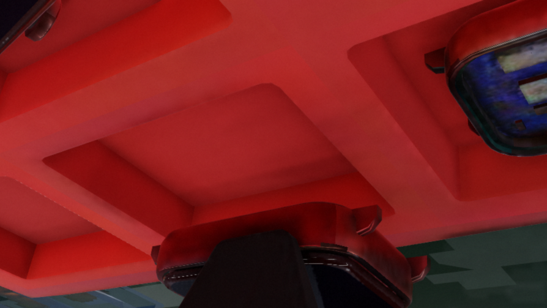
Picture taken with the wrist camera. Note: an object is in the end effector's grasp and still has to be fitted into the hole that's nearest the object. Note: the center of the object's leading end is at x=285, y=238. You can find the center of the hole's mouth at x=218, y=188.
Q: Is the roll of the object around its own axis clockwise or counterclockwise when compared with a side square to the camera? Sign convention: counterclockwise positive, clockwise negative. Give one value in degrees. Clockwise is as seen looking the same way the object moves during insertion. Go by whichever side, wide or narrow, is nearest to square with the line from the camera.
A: +34

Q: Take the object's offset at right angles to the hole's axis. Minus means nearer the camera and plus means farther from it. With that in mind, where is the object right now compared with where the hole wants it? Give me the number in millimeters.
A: -12.8 mm

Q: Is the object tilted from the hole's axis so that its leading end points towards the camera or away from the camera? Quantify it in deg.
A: 0°
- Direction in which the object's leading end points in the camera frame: [0.12, -0.86, 0.49]
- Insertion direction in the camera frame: [0.13, -0.86, 0.49]
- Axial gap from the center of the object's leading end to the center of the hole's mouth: 16.1 mm
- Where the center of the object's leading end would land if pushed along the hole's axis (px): x=292, y=170
